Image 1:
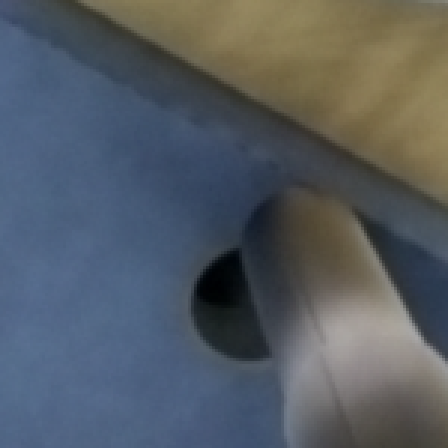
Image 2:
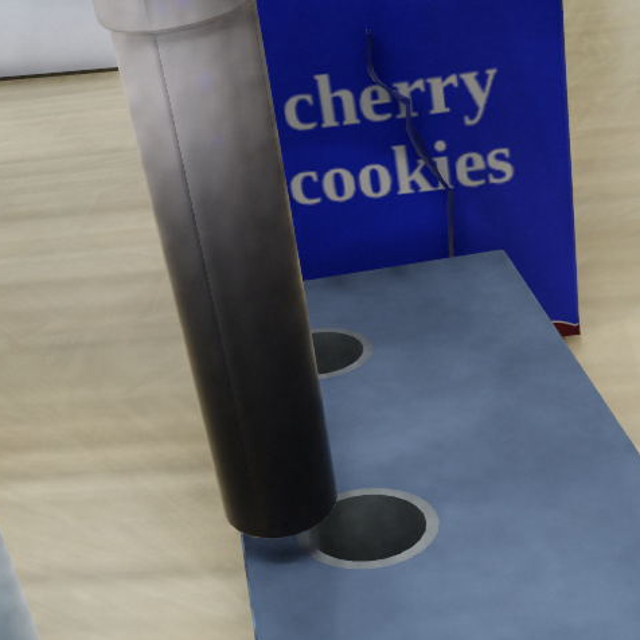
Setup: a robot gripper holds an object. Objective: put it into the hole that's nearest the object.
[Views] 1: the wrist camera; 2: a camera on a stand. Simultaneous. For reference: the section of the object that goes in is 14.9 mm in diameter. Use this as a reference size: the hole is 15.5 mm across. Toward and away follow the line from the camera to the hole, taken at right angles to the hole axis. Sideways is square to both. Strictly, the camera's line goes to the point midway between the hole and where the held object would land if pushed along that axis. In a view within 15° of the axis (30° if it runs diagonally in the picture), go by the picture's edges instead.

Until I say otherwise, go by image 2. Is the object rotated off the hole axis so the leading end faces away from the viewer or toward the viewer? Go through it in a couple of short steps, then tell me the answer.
Leading end at (281, 504)
50 mm back along its center line: (207, 136)
If it were straight, that would be at (227, 120)
The difference has a component of 11.2 px toward the viewer
At about 2.81 px/mm, that's 11.2 / 2.81 = 4.0 mm
Its tail end leans asin(4.0 / 50) = 5° that way, so its leading end points away from the viewer
Final answer: Away

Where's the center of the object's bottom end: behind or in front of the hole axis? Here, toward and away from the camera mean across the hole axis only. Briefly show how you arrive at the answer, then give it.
Image 2: leading end at (281, 504), hole at (366, 526)
Image 1: leading end at (301, 245), hole at (253, 303)
Let g be the gap along the axis, d the offset away from image 2's camera, and s the offset to the right in image 2
s ≈ -10.8 mm
In image 2 it looks 4.0 mm out along the axis: 0.83 g + 0.56 d + 0.02 s = 4.0
In image 1 it looks 7.8 mm across the axis (right is positive): 0.6 d - 0.8 s = 7.8
Solving: g = 6.0 mm, d = -1.4 mm
Final answer: In front

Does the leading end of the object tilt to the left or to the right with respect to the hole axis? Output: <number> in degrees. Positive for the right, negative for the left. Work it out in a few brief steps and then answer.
Leading end at (281, 504)
50 mm back along its center line: (207, 136)
If it were straight, that would be at (227, 120)
The difference has a component of 20.9 px to the left
At about 9.31 px/mm, that's 20.9 / 9.31 = 2.2 mm
Its tail end leans asin(2.2 / 50) = 3° that way, so its leading end points to the right
Final answer: 3
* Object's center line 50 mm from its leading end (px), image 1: (353, 369)
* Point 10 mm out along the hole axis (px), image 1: (263, 332)
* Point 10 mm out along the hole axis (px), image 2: (360, 462)
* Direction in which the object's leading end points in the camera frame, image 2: [0.18, 0.77, 0.60]
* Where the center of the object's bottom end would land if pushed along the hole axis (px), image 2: (286, 541)
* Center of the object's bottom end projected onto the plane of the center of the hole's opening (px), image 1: (294, 229)

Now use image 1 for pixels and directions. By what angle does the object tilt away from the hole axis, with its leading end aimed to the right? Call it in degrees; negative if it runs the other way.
0
